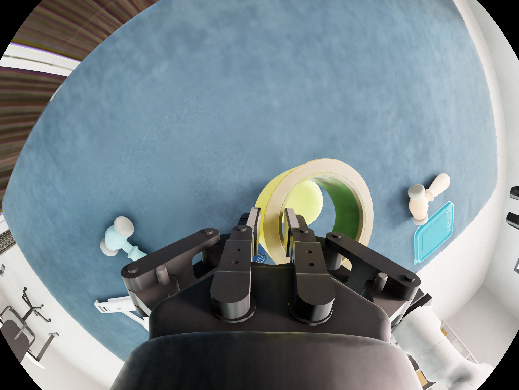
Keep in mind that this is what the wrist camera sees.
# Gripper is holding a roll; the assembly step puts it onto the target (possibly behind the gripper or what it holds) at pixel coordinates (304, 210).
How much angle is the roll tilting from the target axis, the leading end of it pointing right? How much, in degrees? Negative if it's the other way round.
-6
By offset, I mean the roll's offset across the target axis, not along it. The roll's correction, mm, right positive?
5.3 mm
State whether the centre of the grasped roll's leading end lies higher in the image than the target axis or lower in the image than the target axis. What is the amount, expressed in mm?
0.3 mm higher
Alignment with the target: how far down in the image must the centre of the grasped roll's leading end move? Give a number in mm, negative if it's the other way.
0.3
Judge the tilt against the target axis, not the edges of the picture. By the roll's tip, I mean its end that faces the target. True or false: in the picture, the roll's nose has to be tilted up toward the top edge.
True
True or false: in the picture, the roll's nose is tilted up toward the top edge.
False
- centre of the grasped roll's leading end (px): [303, 217]
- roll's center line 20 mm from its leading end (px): [312, 218]
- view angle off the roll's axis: 23°
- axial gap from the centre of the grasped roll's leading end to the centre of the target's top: 17.1 mm
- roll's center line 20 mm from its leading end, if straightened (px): [309, 225]
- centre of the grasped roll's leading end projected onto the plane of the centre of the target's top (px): [299, 210]
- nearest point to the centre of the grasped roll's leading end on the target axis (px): [308, 217]
